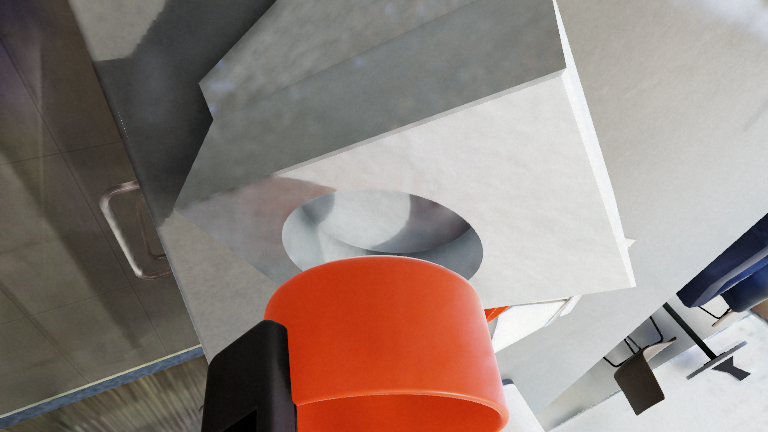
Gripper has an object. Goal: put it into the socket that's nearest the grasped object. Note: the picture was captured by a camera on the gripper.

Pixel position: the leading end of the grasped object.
[373, 305]
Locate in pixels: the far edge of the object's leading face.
[369, 344]
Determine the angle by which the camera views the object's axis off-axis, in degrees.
63 deg
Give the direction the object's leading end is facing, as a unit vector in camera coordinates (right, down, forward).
[-0.05, -0.80, 0.60]
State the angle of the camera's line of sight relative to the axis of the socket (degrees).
58 deg
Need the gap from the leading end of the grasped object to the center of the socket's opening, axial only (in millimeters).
20.7 mm
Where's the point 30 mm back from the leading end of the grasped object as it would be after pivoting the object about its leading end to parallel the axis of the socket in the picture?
[360, 417]
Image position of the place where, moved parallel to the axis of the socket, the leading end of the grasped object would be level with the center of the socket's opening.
[381, 243]
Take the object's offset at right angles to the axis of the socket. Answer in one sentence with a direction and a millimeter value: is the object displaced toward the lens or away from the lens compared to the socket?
It is displaced 5.4 mm toward the lens.
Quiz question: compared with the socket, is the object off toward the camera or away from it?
Toward it
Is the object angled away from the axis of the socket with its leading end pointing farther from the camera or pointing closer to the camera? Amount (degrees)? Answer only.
Farther, 1 deg
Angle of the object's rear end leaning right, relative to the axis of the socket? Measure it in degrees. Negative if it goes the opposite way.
+8
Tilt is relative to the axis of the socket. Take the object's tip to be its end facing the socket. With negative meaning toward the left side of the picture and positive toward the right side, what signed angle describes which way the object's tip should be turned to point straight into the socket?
+8°
